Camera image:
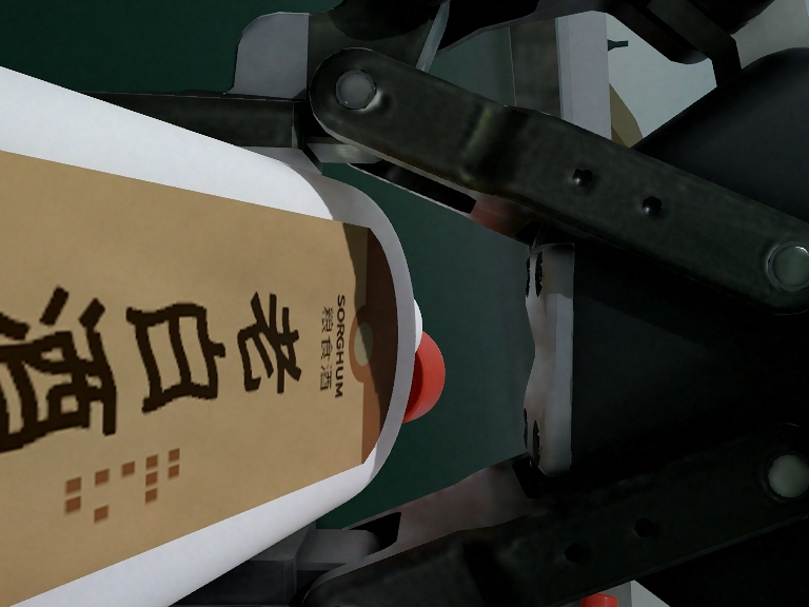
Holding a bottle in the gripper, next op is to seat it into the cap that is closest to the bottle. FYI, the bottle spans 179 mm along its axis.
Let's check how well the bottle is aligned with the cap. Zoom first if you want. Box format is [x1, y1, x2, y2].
[90, 140, 460, 510]
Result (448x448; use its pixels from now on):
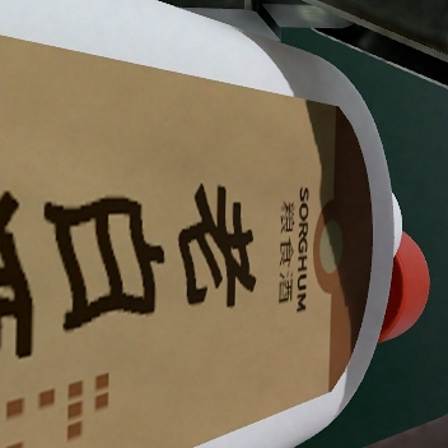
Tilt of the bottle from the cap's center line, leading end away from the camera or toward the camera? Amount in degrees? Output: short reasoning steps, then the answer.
Leading end at x=350, y=225
50 mm back along its center line: x=236, y=234
If it were straight, that would be at x=226, y=227
The difference has a component of 9.1 px toward the camera
At about 5.34 px/mm, that's 9.1 / 5.34 = 1.7 mm
Its rear end leans asin(1.7 / 50) = 2° that way, so its leading end points away from the camera
So: away, 2°
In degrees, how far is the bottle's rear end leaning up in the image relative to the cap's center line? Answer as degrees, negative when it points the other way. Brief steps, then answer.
Leading end at x=350, y=225
50 mm back along its center line: x=236, y=234
If it were straight, that would be at x=226, y=227
The difference has a component of 8.4 px down in the image
At about 6.17 px/mm, that's 8.4 / 6.17 = 1.4 mm
Its rear end leans asin(1.4 / 50) = 2° that way, so its leading end points up in the image
So: -2
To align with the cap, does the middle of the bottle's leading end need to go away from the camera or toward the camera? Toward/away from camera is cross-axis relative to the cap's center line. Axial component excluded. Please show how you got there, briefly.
Leading end at x=350, y=225, cap at x=345, y=285
Gap along the axis ≈ 10.4 mm
Pushed straight in, it lands at x=369, y=224
Its miss has a component of 29.7 px toward the camera
Scale that way ≈ 4.1 px/mm
Offset = 29.7 / 4.1 = 7.2 mm
So: away
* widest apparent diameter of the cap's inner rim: 120 px
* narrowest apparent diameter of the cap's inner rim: 107 px
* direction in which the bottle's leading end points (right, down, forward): [0.34, 0.00, 0.94]
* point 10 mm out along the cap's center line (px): x=326, y=288
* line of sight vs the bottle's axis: 22°
